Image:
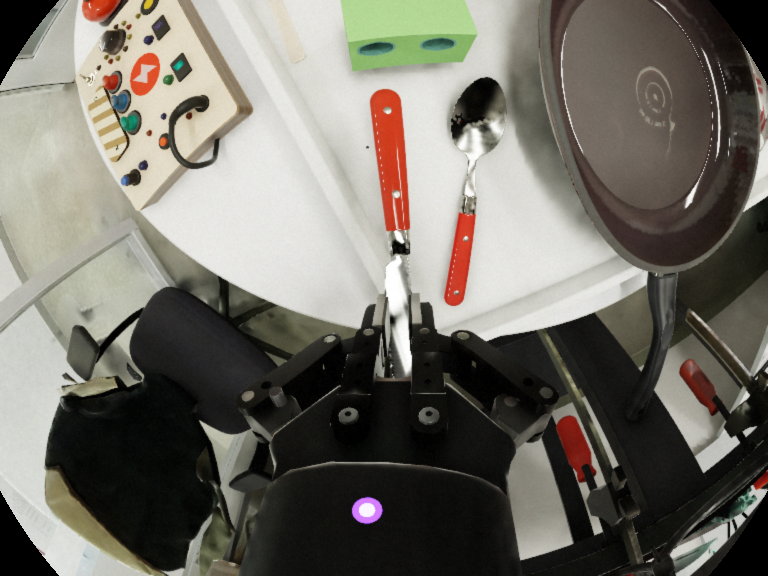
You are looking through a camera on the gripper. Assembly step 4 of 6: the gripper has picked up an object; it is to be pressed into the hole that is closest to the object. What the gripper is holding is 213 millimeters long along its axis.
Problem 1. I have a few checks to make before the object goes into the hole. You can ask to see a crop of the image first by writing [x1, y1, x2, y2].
[240, 0, 460, 220]
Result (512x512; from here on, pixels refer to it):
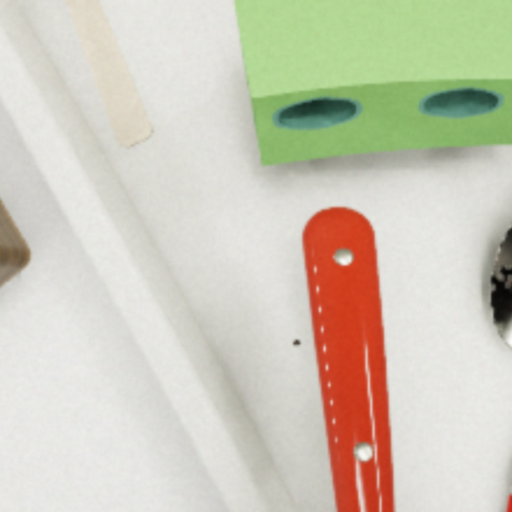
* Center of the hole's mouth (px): (317, 113)
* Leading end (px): (335, 208)
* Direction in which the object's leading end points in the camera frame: [-0.09, -0.97, -0.21]
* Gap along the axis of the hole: 23.6 mm
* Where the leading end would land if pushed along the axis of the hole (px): (320, 137)
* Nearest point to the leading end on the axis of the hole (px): (333, 186)
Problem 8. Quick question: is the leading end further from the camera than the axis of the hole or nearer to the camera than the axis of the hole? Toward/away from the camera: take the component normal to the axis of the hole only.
Further
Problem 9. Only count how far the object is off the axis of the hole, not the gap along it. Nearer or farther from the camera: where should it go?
nearer
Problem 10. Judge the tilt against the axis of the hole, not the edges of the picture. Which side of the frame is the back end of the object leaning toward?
Left
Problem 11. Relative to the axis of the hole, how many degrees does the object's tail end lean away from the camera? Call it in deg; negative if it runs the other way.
1
